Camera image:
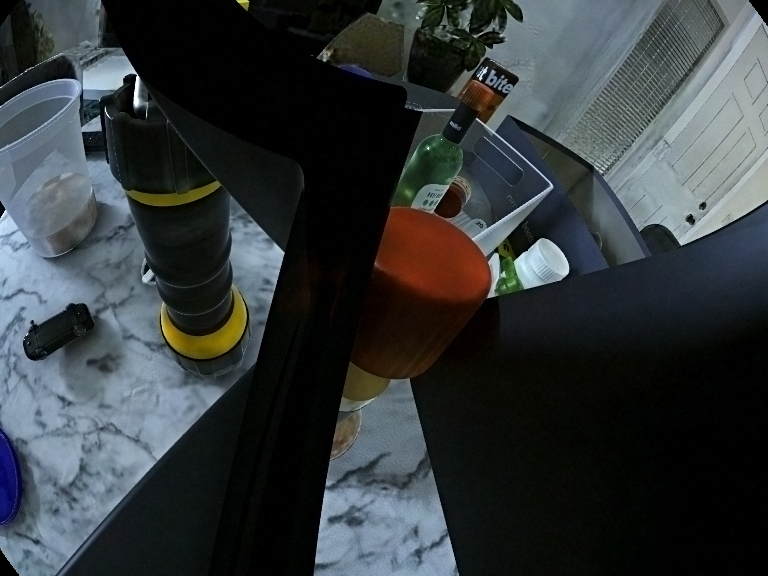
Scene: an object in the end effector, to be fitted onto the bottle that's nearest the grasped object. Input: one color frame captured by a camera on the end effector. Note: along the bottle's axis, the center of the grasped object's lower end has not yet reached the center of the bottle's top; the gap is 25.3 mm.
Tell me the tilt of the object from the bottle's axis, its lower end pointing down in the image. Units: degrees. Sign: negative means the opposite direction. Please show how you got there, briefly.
Lower end at [386, 328]
20 mm back along its center line: [427, 255]
If it were straight, that would be at [432, 272]
The difference has a component of 17.5 px up in the image
At about 4.98 px/mm, that's 17.5 / 4.98 = 3.5 mm
Its top leans asin(3.5 / 20) = 10° that way, so its lower end points down in the image
So: 10

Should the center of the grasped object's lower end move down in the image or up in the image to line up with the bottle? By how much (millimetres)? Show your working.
Lower end at [386, 328], bottle at [357, 364]
Gap along the axis ≈ 25.3 mm
Pushed straight on, it lands at [352, 367]
Its miss has a component of 3.7 px down in the image
Scale that way ≈ 3.44 px/mm
Offset = 3.7 / 3.44 = 1.1 mm
So: up, 1.1 mm

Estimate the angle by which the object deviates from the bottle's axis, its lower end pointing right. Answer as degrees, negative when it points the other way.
1

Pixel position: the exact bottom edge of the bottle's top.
[356, 401]

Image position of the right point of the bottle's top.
[392, 369]
